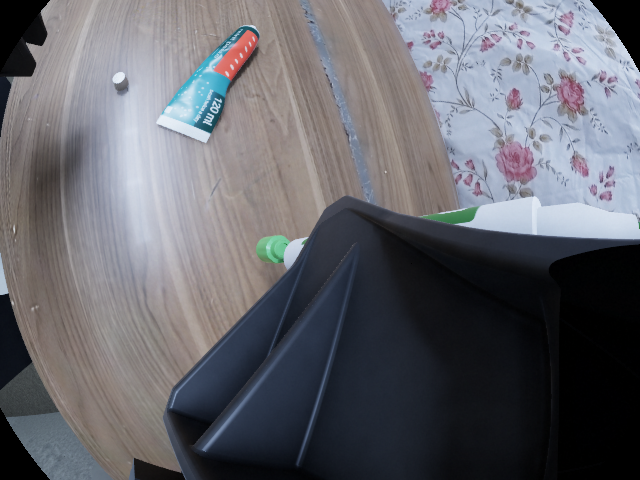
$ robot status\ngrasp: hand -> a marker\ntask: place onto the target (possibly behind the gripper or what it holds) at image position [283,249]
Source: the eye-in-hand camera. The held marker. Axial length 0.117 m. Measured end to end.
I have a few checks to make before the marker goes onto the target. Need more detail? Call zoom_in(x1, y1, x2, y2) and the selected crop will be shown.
zoom_in(240, 180, 340, 280)
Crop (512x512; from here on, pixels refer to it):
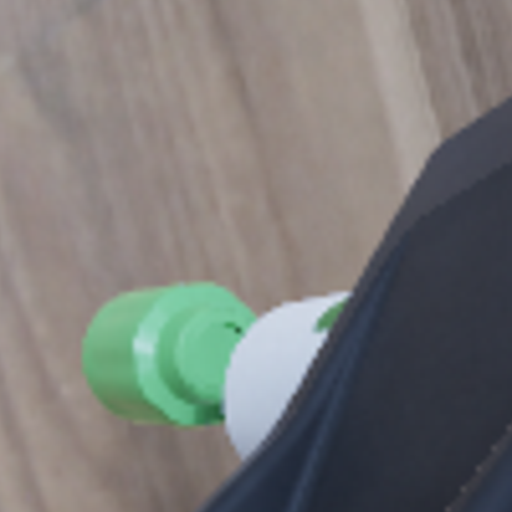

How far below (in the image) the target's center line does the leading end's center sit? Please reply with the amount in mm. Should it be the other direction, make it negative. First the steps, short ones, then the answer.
Leading end at (311, 399), target at (222, 354)
Gap along the axis ≈ 30.6 mm
Pushed straight on, it lands at (190, 394)
Its miss has a component of 39.8 px down in the image
Scale that way ≈ 9.11 px/mm
Offset = 39.8 / 9.11 = 4.4 mm
Answer: +4.4

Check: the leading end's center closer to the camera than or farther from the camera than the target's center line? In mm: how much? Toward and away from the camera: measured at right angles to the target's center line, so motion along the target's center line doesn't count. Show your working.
Leading end at (311, 399), target at (222, 354)
Gap along the axis ≈ 30.6 mm
Pushed straight on, it lands at (190, 394)
Its miss has a component of 32.1 px closer to the camera
Scale that way ≈ 8.48 px/mm
Offset = 32.1 / 8.48 = 3.8 mm
Answer: closer, 3.8 mm

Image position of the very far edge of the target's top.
(266, 354)

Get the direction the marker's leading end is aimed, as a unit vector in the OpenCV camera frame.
[-0.51, 0.07, 0.85]

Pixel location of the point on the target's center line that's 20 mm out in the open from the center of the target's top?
(299, 351)

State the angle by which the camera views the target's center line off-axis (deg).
22°

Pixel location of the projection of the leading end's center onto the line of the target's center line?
(349, 349)
